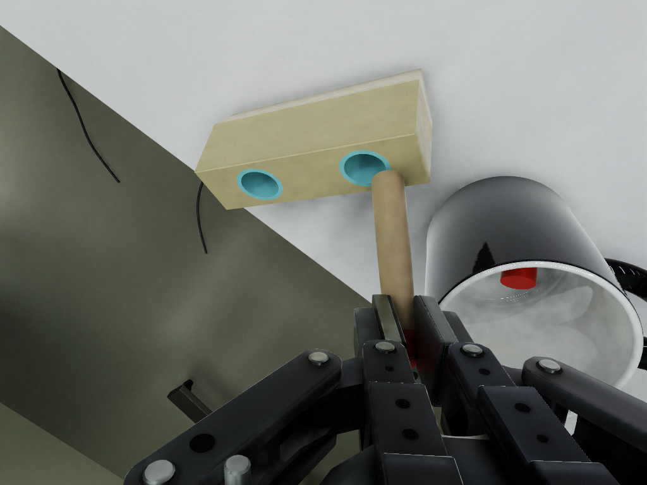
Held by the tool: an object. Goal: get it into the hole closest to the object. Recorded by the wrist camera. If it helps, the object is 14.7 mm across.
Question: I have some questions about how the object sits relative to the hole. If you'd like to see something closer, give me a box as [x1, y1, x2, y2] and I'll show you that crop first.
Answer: [290, 130, 470, 310]
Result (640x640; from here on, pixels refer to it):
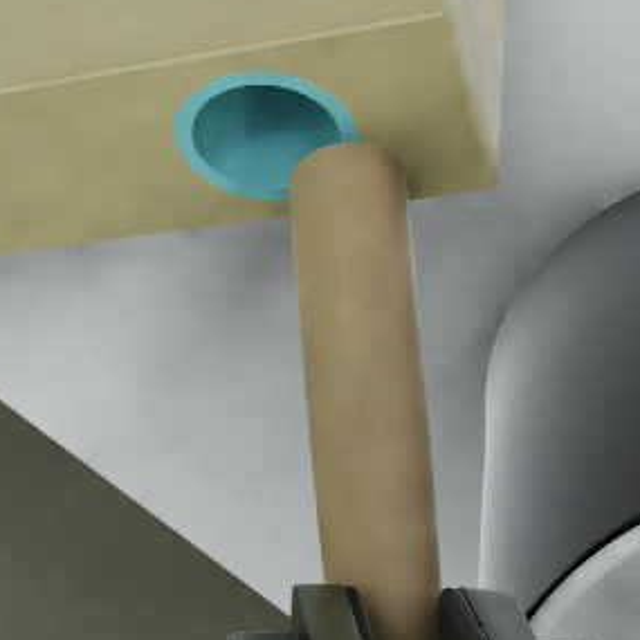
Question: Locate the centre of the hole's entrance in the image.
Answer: (266, 138)
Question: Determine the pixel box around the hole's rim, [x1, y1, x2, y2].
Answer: [192, 84, 341, 188]
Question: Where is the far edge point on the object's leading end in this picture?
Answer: (340, 221)
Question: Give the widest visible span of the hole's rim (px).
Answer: 150
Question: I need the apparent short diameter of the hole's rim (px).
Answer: 103
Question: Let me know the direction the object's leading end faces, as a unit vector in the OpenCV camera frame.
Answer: [0.01, -0.82, 0.57]
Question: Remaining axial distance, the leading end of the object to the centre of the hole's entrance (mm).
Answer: 1.9 mm
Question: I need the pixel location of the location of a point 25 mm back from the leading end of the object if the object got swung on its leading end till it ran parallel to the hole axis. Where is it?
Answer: (329, 342)
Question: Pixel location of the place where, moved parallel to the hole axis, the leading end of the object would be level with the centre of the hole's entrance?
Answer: (348, 171)
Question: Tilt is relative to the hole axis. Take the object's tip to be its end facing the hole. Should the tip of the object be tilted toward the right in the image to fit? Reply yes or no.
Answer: yes
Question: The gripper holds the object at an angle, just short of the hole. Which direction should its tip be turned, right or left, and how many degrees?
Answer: Right, 8 degrees
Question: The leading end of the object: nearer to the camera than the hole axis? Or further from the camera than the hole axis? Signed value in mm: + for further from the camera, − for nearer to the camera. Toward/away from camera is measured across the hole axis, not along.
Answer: +4.3
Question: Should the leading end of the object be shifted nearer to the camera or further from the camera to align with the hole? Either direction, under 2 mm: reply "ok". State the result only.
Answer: nearer
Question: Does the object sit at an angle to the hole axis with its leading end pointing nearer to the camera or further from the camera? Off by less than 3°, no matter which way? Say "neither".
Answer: neither
